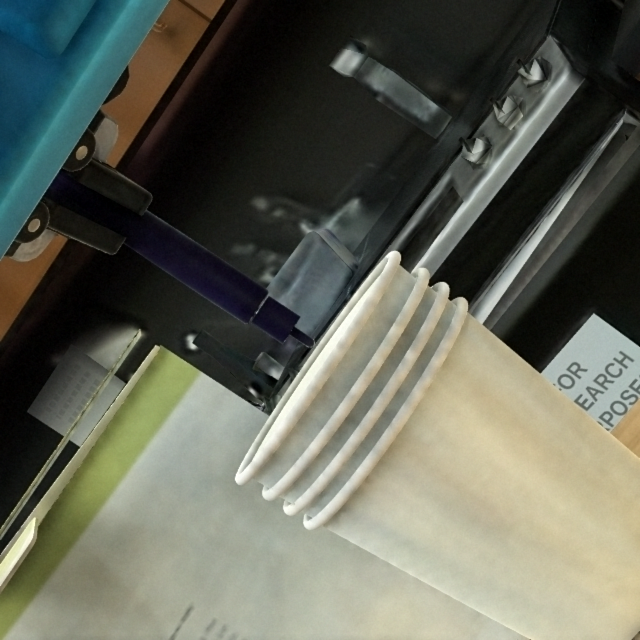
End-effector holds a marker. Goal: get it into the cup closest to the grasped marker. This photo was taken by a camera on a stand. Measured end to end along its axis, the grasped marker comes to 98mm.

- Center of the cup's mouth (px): x=314, y=365
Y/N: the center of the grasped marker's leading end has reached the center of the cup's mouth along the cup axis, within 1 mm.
No
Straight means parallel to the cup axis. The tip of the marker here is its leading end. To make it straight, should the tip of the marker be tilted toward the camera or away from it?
The tip should be tilted 3° away from the camera.
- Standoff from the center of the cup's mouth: 3.3 mm
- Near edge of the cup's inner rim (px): x=322, y=371
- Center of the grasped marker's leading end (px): x=314, y=345
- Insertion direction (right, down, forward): [0.82, 0.57, 0.06]
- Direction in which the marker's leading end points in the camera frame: [0.83, 0.55, 0.00]
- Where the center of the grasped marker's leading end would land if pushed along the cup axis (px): x=323, y=351
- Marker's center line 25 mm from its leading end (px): x=239, y=296
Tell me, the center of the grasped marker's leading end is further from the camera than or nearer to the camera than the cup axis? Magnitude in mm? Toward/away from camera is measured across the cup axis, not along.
Hard to tell from this view: somewhere between 14.0 mm nearer and 4.0 mm further. I'd look again from closer, or from another side.
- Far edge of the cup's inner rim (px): x=308, y=359
